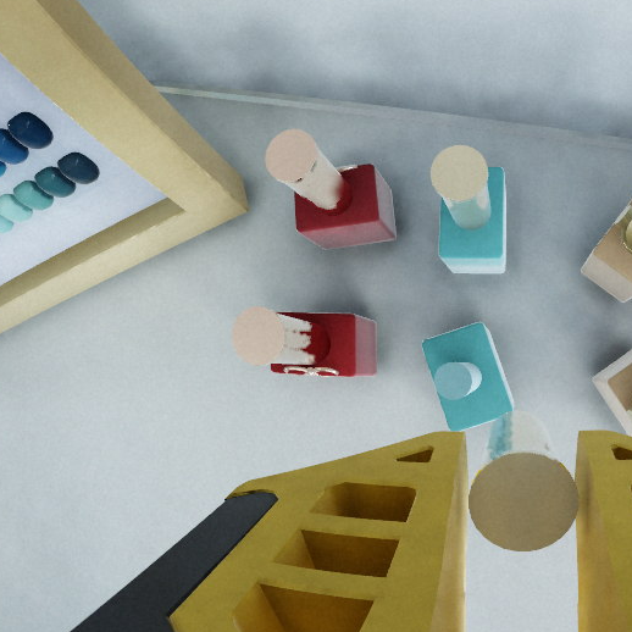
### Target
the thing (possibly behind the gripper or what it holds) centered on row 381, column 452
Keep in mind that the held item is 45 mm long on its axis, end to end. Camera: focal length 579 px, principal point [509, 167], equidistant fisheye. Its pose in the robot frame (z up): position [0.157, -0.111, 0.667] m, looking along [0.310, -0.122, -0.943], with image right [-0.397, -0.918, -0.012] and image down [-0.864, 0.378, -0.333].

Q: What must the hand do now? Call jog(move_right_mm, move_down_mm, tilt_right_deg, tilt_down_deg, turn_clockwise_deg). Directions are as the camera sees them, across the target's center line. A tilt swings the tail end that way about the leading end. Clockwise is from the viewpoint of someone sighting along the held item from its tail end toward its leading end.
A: jog(-15.7, -11.7, -1, -4, 0)
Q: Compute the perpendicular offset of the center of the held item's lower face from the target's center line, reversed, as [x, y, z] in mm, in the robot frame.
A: [17.0, 9.7, 0.0]
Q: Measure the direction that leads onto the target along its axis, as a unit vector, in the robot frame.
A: [0.00, 0.00, -1.00]
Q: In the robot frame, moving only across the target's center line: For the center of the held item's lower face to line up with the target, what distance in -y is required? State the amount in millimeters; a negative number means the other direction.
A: -9.7
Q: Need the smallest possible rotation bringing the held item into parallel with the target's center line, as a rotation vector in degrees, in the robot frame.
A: [1, 4, 0]
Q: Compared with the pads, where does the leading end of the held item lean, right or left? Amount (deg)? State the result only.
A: 0°
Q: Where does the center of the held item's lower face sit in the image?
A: [518, 439]
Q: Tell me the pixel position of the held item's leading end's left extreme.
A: [487, 439]
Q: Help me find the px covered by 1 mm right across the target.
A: 4.1
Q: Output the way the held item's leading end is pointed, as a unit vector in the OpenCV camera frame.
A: [0.00, 0.26, 0.96]
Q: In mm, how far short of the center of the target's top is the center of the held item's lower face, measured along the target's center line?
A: Unclear from nearly end-on: about 13 to 28 mm. A look from the side would help.
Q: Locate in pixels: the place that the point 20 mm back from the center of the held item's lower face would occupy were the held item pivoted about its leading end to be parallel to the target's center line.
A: [518, 453]
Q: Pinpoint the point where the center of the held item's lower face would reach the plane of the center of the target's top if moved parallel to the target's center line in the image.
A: [518, 429]
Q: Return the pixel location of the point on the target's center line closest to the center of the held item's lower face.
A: [443, 383]
